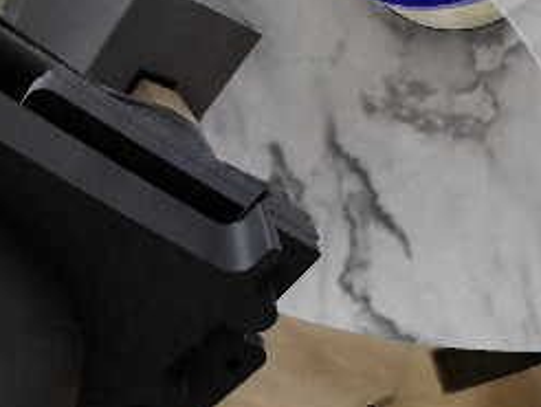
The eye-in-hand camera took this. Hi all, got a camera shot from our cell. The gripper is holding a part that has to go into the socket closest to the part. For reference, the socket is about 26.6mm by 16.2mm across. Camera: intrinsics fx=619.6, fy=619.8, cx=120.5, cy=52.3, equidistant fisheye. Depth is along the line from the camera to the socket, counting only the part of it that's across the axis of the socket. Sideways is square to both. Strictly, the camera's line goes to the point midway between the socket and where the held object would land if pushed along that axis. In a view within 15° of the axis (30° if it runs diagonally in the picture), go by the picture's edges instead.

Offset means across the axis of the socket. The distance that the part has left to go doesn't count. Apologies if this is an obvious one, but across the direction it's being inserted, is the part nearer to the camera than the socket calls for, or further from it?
further
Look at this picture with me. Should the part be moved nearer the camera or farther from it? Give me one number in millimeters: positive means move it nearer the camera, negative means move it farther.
+1.6 mm
